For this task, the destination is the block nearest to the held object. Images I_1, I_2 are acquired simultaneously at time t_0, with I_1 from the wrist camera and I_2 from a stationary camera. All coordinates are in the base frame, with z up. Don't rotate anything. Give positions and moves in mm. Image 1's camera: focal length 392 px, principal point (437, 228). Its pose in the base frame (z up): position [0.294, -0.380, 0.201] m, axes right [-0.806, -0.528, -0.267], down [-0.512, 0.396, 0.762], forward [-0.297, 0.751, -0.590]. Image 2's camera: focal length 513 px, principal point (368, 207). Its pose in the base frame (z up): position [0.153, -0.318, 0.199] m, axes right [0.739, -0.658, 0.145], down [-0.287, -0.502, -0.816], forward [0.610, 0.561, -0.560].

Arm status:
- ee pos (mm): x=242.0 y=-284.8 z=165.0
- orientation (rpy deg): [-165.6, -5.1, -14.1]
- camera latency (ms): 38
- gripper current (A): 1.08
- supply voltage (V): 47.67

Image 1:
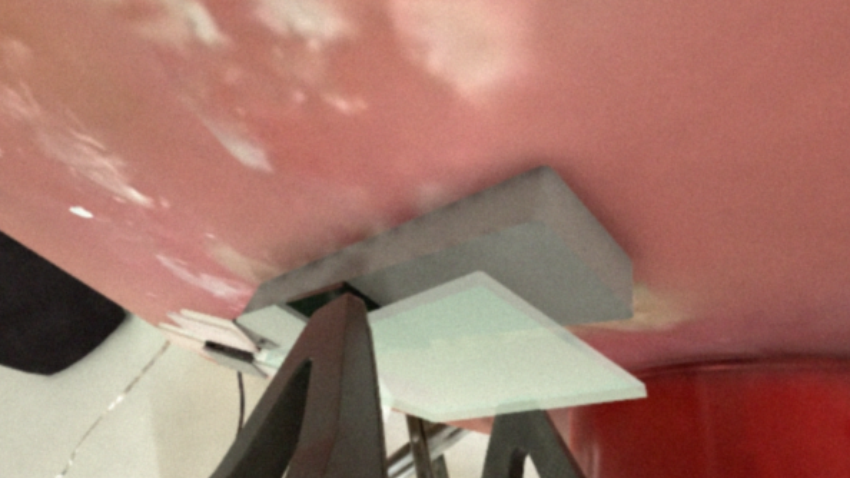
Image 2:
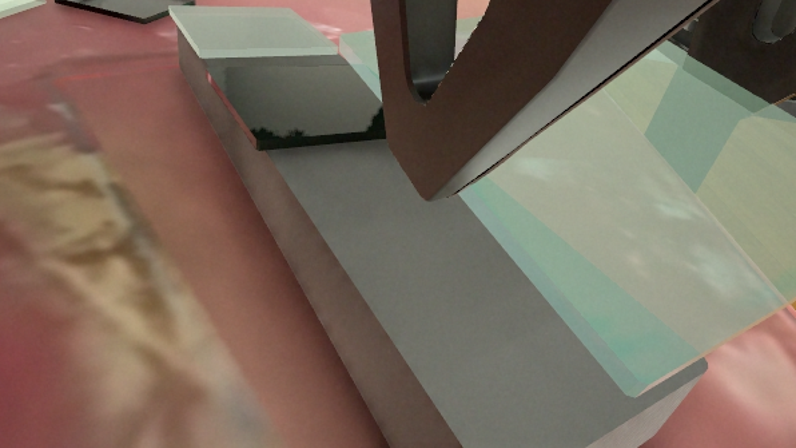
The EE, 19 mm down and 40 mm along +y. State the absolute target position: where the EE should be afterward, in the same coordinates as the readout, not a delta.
x=242.0 y=-244.8 z=146.0
